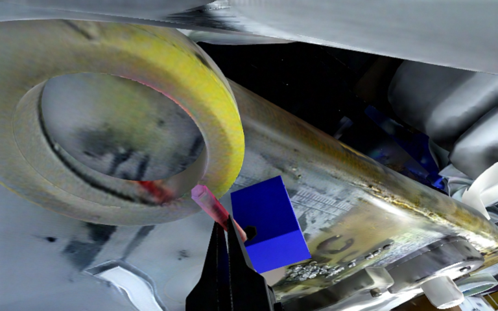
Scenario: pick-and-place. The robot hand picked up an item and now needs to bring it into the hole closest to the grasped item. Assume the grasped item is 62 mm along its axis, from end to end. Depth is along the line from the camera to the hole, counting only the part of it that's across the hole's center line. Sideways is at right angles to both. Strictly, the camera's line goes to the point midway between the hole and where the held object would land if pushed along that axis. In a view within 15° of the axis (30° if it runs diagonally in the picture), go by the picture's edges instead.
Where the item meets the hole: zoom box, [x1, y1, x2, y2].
[200, 200, 300, 300]
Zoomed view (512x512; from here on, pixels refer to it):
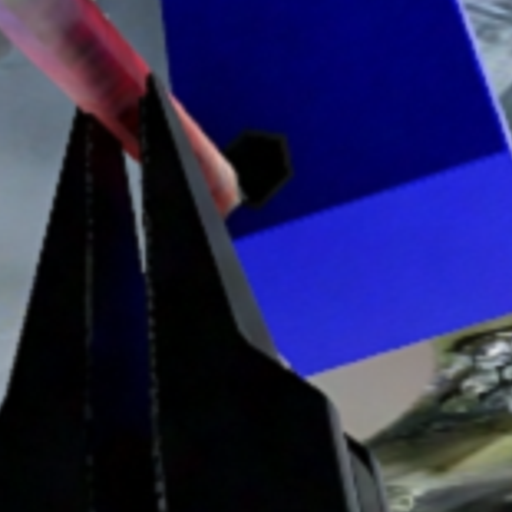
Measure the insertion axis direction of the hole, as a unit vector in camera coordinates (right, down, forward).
[0.34, 0.68, 0.65]
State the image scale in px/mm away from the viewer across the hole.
7.2
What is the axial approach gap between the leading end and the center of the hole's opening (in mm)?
2.0
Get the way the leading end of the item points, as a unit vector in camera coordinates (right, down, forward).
[0.25, 0.58, 0.77]
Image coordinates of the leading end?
[215, 195]
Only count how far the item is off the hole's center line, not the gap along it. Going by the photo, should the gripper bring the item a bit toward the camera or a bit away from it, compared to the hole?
A bit away from the camera, 0.8 mm.
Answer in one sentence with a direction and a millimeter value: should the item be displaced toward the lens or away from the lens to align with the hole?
It should be displaced 0.8 mm away from the lens.
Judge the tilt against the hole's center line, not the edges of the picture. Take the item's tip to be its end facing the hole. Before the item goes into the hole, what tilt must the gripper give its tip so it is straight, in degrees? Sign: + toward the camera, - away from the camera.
+10°
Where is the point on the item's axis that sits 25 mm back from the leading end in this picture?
[148, 122]
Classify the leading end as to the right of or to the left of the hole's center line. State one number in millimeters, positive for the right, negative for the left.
-5.4
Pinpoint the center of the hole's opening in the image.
[252, 167]
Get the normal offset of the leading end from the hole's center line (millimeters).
5.4
